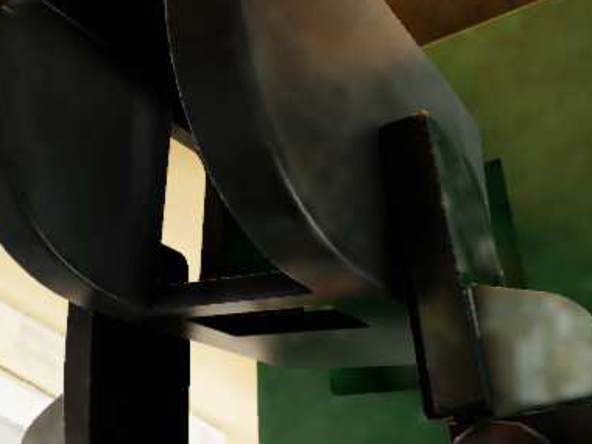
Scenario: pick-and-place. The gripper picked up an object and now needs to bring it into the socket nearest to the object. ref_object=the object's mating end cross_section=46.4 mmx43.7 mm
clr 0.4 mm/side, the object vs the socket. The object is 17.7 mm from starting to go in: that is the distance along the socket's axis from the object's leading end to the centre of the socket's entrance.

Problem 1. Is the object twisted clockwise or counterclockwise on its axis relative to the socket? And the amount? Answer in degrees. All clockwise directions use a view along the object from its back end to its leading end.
Clockwise, 3°
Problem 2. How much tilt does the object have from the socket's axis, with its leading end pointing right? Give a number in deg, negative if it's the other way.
-1
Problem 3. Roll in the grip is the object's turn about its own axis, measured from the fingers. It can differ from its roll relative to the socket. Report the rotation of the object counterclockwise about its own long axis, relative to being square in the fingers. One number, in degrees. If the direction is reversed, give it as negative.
-5
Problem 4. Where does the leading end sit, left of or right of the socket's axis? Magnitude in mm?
Right, 0.6 mm
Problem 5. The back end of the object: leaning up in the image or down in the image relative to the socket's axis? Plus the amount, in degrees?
0°
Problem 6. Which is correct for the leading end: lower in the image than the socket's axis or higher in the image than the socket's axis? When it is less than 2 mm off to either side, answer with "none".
none
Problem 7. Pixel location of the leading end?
(381, 255)
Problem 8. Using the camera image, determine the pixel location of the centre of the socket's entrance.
(415, 282)
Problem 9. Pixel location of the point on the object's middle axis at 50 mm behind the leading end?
(233, 146)
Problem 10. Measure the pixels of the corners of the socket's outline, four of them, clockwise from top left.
(318, 209), (499, 154), (544, 376), (331, 408)
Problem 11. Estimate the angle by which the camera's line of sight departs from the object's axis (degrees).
31°
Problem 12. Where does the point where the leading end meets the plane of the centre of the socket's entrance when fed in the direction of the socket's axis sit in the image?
(418, 280)
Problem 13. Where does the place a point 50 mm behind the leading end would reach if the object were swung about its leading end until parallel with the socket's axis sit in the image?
(228, 148)
